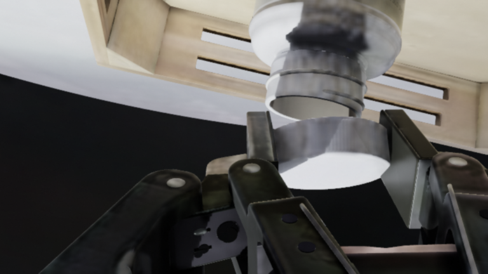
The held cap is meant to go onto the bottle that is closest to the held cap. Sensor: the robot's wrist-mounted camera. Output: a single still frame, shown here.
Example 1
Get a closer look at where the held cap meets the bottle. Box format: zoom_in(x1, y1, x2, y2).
zoom_in(210, 0, 480, 270)
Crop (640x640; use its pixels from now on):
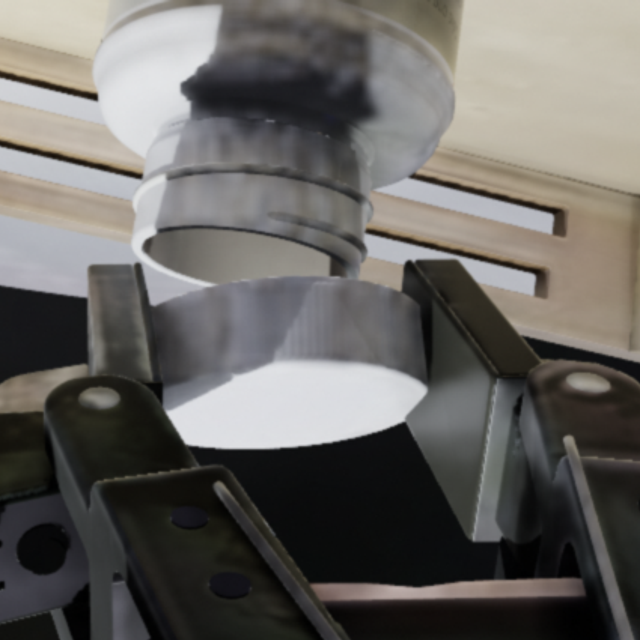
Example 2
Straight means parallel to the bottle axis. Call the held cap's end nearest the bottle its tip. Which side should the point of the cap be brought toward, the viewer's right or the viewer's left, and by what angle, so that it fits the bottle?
The viewer's right, 12.3°
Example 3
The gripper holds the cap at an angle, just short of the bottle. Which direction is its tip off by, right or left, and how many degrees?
Left, 12.3 degrees
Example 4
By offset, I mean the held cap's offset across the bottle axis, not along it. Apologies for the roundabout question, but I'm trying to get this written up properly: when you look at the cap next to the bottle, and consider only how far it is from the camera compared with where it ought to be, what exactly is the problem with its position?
It's too close to the camera
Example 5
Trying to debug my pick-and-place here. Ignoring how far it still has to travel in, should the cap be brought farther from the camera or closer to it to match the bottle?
Farther
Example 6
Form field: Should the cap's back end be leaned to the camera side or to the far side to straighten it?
The back end should be leaned 6.7° to the far side.
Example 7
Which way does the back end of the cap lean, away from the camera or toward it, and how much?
Toward the camera, 6.7 degrees.
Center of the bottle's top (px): (243, 263)
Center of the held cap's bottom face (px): (271, 331)
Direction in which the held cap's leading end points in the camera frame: [-0.03, -0.94, 0.35]
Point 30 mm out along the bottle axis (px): (212, 456)
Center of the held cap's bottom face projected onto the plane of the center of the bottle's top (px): (286, 233)
